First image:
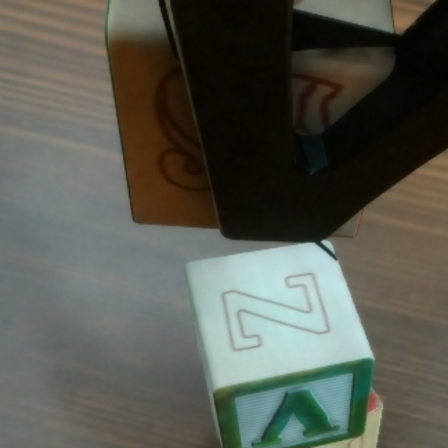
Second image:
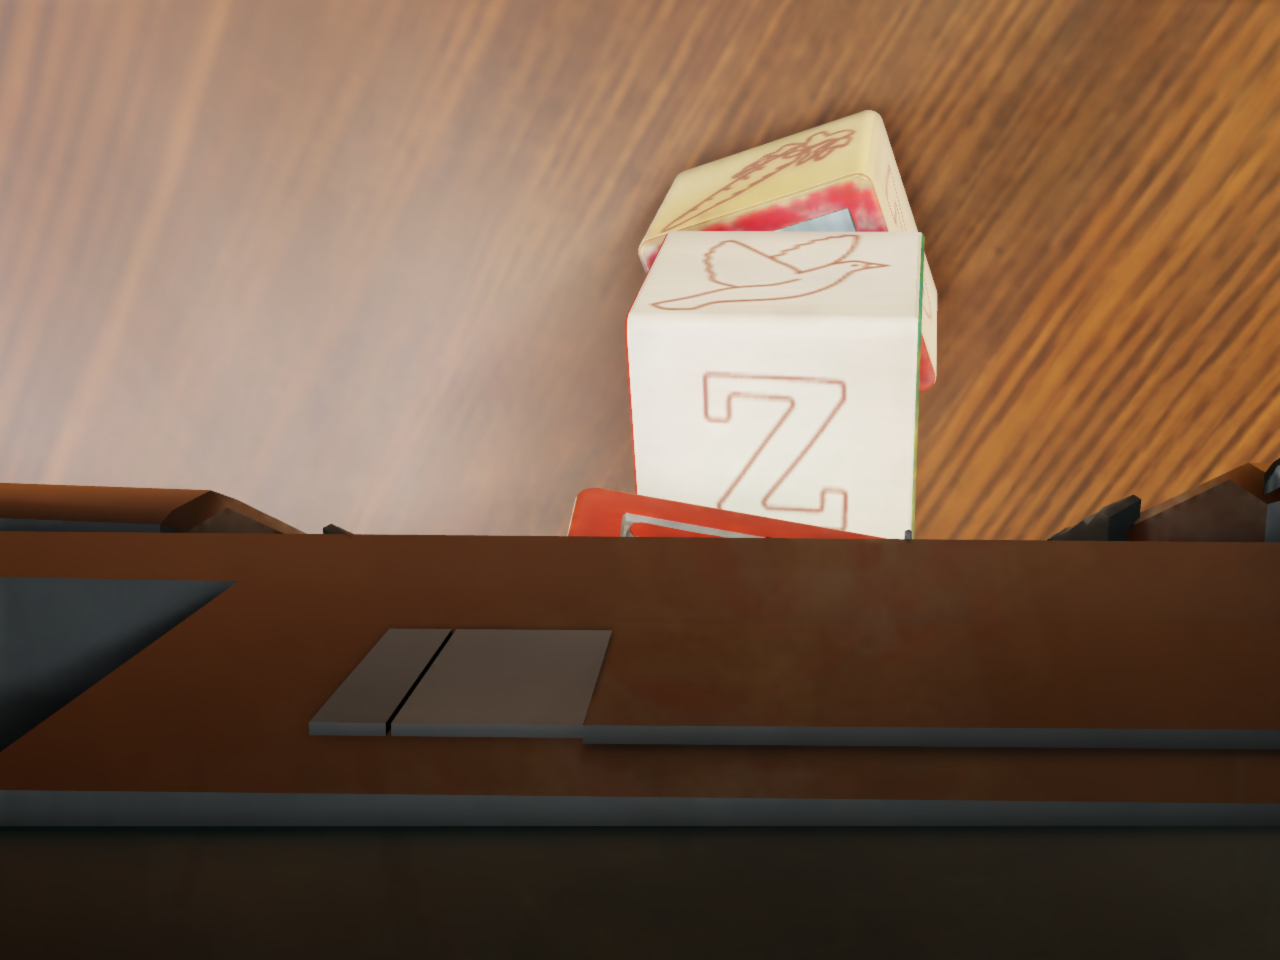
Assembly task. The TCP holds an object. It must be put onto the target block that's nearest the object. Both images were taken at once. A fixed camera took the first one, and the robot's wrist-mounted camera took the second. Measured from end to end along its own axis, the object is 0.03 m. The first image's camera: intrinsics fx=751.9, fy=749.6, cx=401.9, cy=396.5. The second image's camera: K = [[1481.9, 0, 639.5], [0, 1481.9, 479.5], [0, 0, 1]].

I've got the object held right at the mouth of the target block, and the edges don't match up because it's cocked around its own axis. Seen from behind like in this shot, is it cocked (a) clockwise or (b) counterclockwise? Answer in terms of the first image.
a
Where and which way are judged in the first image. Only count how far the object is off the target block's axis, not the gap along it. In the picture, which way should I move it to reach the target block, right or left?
right
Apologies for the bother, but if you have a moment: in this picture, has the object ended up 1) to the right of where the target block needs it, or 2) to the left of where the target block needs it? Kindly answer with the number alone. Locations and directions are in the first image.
2
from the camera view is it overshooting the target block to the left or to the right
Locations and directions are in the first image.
to the left
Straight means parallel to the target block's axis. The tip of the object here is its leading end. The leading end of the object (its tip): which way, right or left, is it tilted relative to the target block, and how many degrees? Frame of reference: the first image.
Left, 5.2°
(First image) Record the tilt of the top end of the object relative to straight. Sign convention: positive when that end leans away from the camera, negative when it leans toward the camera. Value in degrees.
-6.4°
